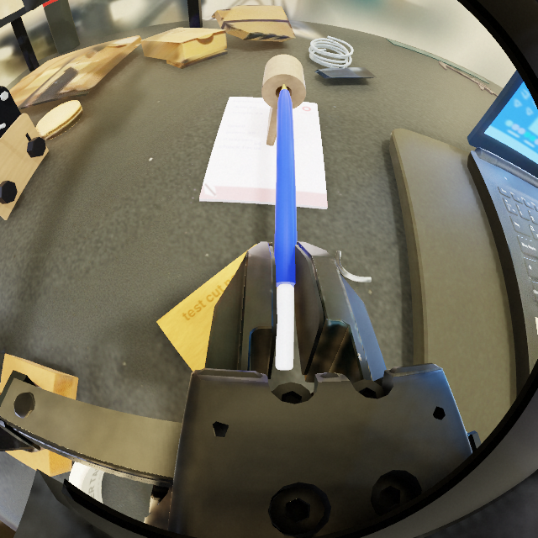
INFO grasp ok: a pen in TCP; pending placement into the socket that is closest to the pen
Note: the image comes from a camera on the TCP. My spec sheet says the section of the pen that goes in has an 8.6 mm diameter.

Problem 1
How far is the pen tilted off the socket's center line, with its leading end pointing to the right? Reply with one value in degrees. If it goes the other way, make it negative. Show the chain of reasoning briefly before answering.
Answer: Leading end at (283, 84)
50 mm back along its center line: (284, 132)
If it were straight, that would be at (283, 124)
The difference has a component of 1.2 px to the right
At about 1.94 px/mm, that's 1.2 / 1.94 = 0.6 mm
Its tail end leans asin(0.6 / 50) = 1° that way, so its leading end points to the left
Answer: -1

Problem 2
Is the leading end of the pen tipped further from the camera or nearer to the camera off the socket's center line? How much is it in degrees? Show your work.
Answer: If it were straight, the pen would be seen about 25° from end-on
It's seen about 31° from end-on
Its tail end leans 31 - 25 = 6° further from the camera, so its leading end points nearer to the camera
Answer: Nearer, 6 deg

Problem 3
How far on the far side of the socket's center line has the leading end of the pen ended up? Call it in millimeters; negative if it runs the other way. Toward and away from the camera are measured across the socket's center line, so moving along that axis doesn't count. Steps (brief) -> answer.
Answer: Leading end at (283, 84), socket at (283, 92)
Gap along the axis ≈ 0.3 mm
Pushed straight in, it lands at (283, 84)
Its miss has a component of 8.6 px nearer to the camera
Scale that way ≈ 1.28 px/mm
Offset = 8.6 / 1.28 = 6.7 mm
Answer: -6.7

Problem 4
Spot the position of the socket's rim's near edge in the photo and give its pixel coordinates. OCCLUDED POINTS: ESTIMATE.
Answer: (283, 85)

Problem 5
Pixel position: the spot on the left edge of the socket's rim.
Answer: (275, 92)

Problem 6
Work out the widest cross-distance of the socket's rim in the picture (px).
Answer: 17 px

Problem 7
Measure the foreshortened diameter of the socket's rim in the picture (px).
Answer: 14 px

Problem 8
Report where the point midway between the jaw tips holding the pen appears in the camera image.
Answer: (284, 246)

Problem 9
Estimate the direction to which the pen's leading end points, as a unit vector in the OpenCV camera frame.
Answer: [0.03, -0.94, 0.34]
